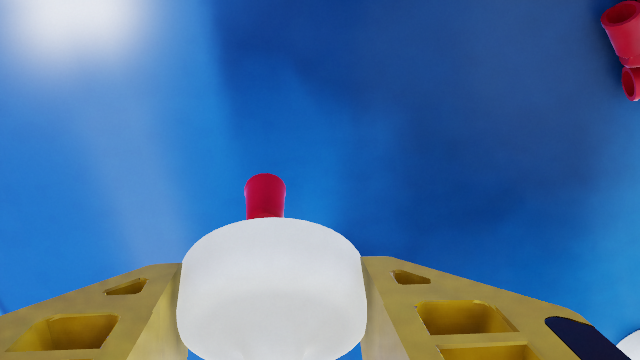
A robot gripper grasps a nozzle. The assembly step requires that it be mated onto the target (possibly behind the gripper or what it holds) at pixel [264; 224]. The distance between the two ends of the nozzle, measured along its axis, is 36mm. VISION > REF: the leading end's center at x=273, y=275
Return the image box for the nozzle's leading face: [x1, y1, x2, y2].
[180, 216, 363, 322]
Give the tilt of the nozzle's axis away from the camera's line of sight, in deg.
55
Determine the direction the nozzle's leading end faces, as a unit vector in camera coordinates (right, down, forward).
[-0.05, -0.73, 0.68]
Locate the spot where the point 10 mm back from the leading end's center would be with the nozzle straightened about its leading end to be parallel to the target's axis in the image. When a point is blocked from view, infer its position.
x=273, y=320
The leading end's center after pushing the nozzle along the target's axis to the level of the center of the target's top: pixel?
x=273, y=225
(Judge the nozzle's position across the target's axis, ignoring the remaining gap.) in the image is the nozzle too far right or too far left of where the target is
too far right
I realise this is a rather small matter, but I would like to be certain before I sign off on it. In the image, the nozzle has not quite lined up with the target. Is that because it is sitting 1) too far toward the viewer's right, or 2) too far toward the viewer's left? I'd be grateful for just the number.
1
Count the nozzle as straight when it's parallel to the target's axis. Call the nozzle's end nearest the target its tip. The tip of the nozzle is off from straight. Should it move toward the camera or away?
away
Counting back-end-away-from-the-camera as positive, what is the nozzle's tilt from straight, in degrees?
7 degrees
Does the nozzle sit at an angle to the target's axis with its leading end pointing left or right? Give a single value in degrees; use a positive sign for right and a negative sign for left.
0
